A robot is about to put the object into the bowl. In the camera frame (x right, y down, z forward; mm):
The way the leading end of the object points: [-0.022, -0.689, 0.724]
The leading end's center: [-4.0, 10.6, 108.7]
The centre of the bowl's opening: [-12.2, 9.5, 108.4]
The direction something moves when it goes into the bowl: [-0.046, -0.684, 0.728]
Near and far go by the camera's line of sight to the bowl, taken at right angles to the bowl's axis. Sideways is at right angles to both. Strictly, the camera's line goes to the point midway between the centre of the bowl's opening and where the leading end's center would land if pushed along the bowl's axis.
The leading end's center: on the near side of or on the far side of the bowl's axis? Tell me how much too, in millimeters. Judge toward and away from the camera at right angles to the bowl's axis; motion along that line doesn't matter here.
0.5 mm to the far side
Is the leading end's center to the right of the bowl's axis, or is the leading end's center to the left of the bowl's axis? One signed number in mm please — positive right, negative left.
8.3
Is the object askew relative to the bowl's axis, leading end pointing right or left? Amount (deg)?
1° right
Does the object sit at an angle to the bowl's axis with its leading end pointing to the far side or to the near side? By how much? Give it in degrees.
0°
